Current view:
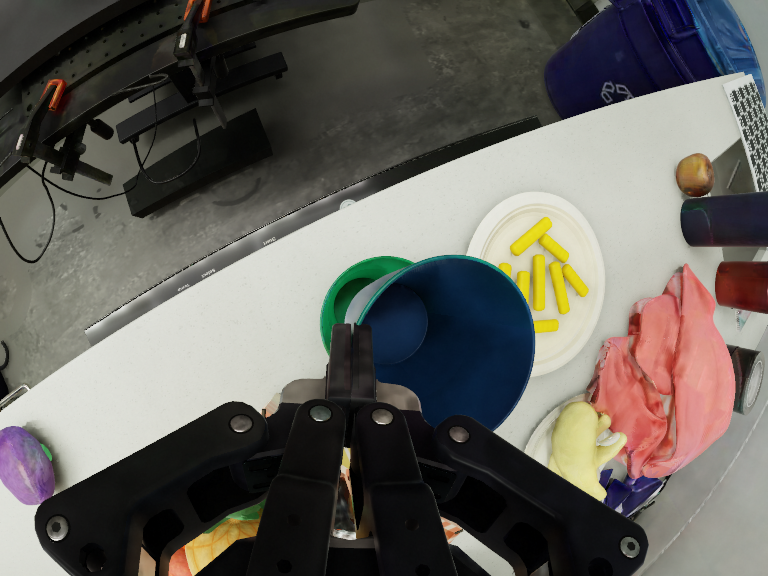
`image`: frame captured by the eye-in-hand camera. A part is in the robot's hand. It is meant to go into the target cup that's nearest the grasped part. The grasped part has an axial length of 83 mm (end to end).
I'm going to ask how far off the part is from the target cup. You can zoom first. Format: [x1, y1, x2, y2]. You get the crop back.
[260, 200, 470, 410]
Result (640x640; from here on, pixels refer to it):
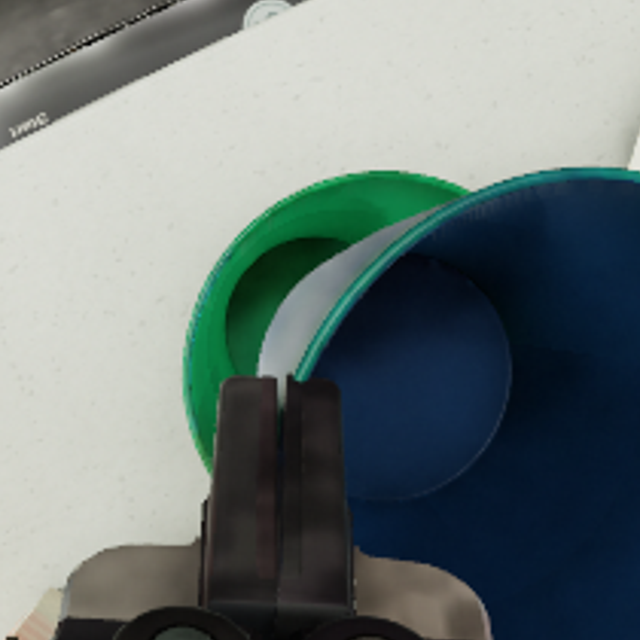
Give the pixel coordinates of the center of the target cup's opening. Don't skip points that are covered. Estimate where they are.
(386, 374)
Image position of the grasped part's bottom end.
(389, 377)
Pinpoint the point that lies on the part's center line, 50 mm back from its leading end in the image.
(487, 436)
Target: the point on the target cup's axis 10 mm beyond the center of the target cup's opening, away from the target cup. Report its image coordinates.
(399, 383)
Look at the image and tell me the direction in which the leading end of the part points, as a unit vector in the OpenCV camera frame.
[-0.28, -0.08, 0.96]
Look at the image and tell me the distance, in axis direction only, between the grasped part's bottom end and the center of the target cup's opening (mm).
3.6 mm
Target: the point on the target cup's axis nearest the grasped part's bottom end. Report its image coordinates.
(391, 377)
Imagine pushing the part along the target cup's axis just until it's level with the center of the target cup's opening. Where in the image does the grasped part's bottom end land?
(385, 374)
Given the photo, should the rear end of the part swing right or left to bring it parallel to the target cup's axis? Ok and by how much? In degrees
Left, 3 deg
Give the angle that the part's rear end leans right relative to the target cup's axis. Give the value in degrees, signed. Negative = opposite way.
3
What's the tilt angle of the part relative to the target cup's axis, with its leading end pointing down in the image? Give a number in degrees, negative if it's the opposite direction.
-1
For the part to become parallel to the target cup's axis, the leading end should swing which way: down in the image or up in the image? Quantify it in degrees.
Down, 1 deg
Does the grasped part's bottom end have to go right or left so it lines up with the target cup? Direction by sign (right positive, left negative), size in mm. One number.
0.3
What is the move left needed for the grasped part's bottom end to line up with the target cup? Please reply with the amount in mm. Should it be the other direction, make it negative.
-0.3
